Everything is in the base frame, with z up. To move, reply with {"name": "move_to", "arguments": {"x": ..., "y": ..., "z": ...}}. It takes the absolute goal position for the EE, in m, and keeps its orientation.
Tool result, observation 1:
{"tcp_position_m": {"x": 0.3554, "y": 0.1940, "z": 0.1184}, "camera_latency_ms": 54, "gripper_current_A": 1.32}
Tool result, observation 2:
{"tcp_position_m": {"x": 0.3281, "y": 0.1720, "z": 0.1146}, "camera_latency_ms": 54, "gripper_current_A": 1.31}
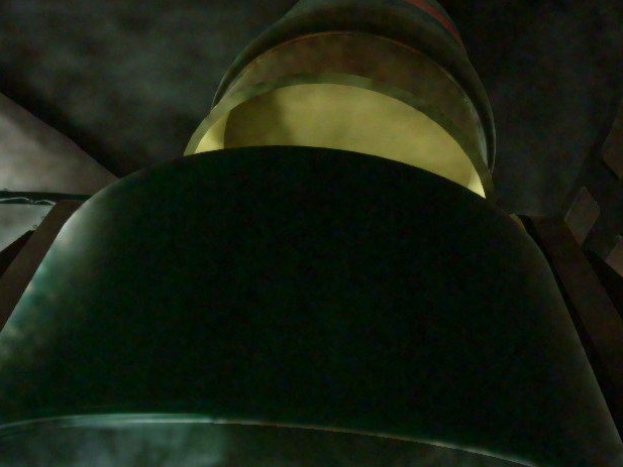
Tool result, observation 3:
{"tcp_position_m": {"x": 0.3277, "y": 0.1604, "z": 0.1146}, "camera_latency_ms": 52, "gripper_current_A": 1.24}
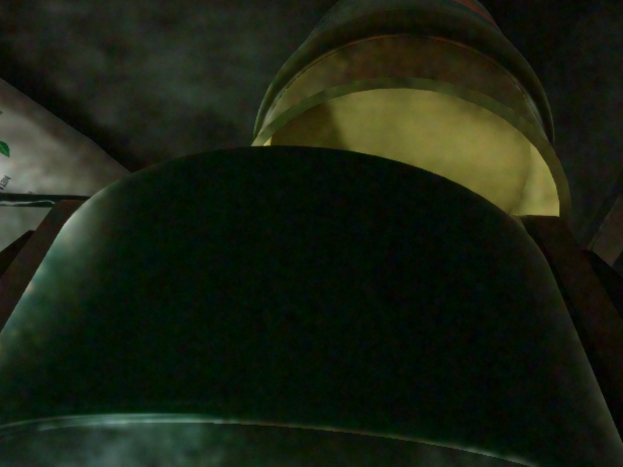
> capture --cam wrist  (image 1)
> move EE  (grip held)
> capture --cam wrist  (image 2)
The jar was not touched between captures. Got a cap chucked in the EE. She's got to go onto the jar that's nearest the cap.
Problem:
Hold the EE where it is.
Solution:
{"name": "move_to", "arguments": {"x": 0.3277, "y": 0.1604, "z": 0.1146}}
